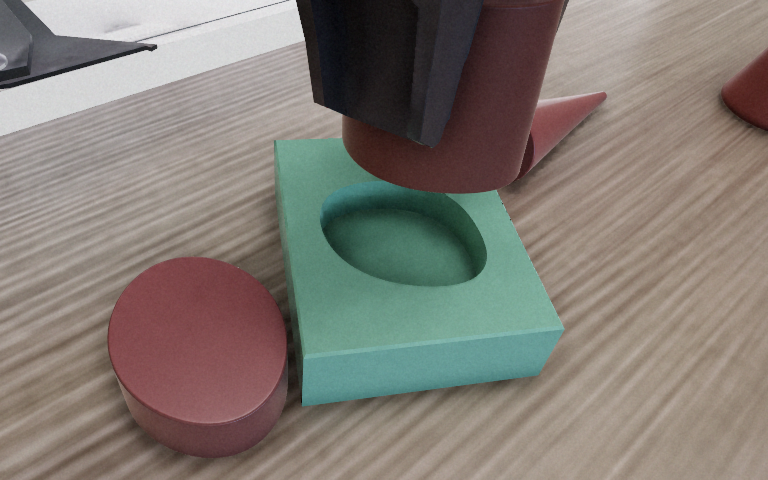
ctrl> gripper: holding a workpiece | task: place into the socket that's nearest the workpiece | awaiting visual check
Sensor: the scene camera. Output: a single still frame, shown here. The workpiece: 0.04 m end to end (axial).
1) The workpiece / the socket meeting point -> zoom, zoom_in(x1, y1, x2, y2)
zoom_in(270, 20, 590, 340)
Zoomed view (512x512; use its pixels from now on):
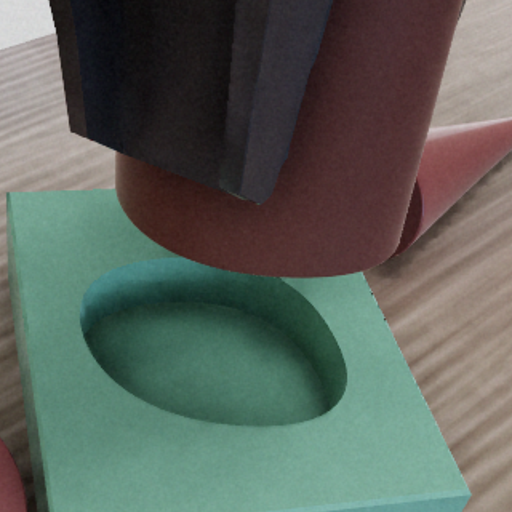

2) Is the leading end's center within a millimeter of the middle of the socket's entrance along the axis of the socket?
No
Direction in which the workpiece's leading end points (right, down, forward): [-0.06, 0.71, 0.70]
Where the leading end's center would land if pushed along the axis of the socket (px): [230, 312]

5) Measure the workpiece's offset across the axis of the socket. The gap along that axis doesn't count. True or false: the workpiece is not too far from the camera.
False
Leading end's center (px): [252, 207]
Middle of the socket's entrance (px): [211, 335]

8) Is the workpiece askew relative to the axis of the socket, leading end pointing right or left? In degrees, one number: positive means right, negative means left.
3.1

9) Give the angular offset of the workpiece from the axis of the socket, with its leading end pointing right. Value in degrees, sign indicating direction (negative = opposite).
3.1

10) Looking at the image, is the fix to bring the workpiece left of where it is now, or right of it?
The fix is to bring it left.

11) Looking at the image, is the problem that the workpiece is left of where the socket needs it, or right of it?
It's right of it.
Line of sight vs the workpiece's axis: 54.4°
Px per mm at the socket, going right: 6.6

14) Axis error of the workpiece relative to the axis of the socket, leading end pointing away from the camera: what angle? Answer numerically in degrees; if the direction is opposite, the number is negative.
-1.0
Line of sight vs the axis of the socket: 45.5°
